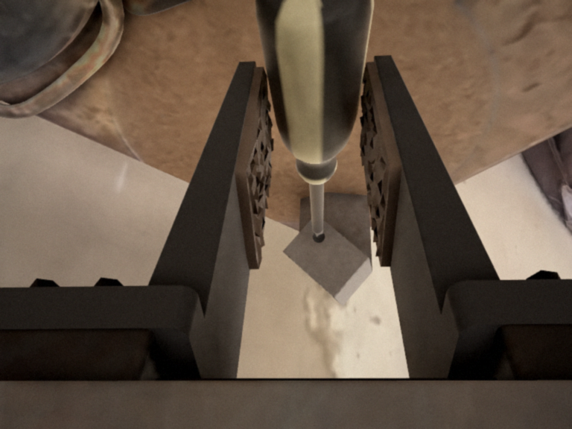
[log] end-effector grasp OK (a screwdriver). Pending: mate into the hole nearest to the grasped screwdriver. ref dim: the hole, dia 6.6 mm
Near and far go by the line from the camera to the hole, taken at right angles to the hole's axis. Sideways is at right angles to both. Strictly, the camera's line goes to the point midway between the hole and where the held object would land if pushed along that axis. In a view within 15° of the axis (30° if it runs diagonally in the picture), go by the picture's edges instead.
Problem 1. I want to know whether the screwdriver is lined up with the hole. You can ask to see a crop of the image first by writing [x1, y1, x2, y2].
[240, 200, 340, 300]
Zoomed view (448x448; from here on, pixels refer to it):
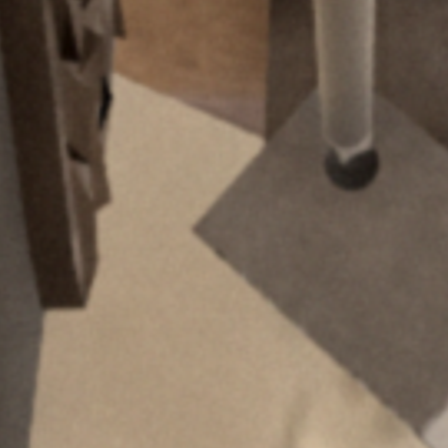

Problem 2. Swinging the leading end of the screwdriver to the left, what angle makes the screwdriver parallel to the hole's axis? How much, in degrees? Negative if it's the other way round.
-7

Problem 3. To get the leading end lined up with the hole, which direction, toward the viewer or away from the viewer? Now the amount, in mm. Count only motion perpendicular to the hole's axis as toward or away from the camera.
1 mm away

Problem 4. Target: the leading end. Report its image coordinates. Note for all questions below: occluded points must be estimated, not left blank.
(347, 153)

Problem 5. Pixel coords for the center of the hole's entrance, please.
(351, 163)

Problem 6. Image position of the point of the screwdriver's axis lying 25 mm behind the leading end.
(346, 97)

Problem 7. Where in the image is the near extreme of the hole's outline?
(366, 187)

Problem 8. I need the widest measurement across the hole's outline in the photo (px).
56

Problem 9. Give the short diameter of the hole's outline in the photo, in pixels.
53

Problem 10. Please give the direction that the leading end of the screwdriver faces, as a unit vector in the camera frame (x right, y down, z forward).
[0.07, 0.27, 0.96]

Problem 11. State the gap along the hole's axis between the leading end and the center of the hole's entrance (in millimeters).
7

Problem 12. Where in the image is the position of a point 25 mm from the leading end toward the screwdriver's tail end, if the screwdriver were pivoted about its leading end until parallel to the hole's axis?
(314, 99)

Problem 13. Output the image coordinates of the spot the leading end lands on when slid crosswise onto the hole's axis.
(343, 150)

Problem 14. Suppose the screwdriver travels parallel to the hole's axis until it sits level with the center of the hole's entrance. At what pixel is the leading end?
(355, 166)
